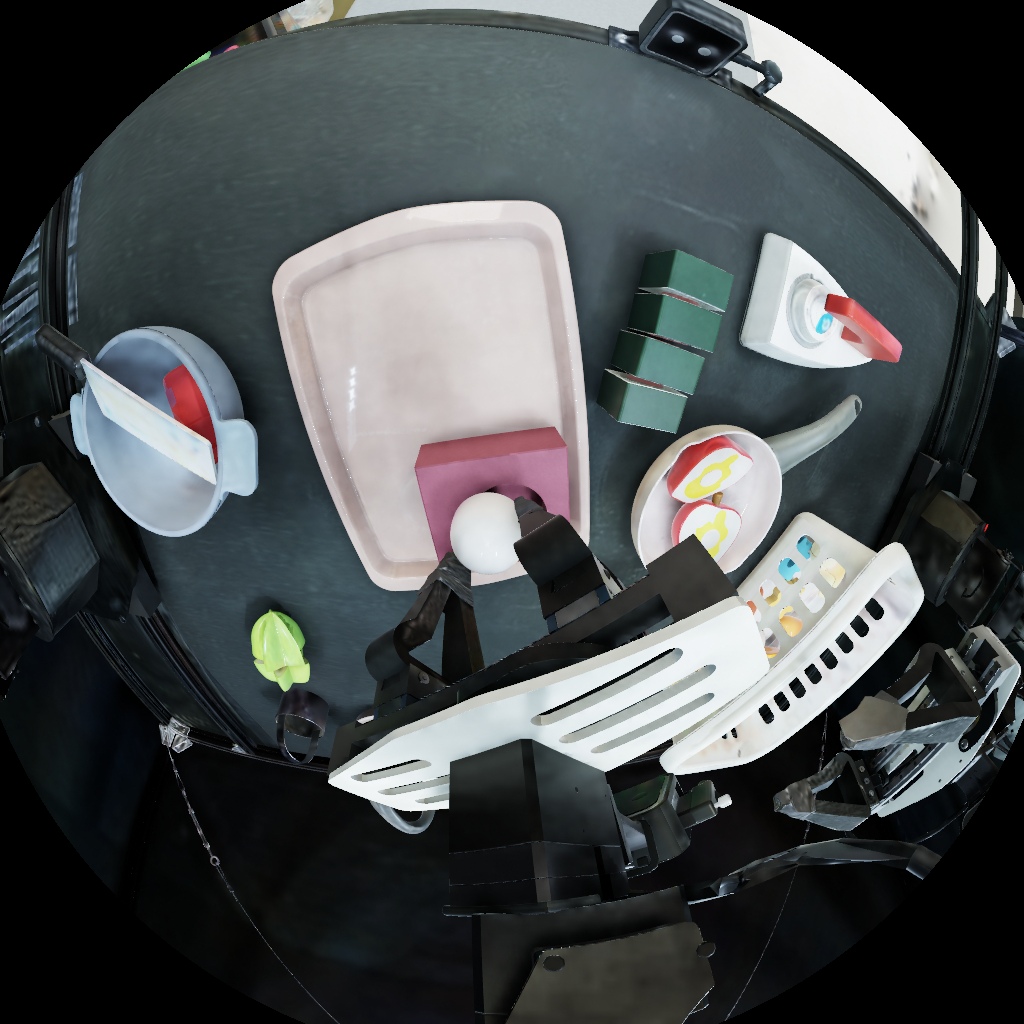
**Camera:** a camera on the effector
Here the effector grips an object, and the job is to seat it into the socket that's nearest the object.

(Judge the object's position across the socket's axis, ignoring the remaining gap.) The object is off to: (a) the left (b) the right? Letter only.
a

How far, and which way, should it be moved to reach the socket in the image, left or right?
10.4 mm right

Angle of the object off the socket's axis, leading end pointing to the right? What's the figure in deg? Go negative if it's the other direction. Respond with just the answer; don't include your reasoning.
6

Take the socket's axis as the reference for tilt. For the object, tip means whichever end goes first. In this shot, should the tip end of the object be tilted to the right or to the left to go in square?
It should be tilted to the left.

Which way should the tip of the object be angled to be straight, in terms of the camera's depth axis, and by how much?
Toward the camera, 9°

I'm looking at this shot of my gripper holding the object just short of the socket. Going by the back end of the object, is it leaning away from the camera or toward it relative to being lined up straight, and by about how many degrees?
Toward the camera, 9°
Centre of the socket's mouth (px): (509, 518)
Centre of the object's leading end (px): (490, 526)
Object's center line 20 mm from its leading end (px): (487, 545)
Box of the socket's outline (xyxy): [470, 483, 547, 549]
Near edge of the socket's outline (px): (504, 483)
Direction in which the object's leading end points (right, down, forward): [0.02, -0.40, 0.92]
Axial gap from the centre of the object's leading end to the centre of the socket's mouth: 6.6 mm
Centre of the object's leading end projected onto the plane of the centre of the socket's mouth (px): (489, 520)
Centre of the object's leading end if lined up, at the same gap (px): (510, 524)
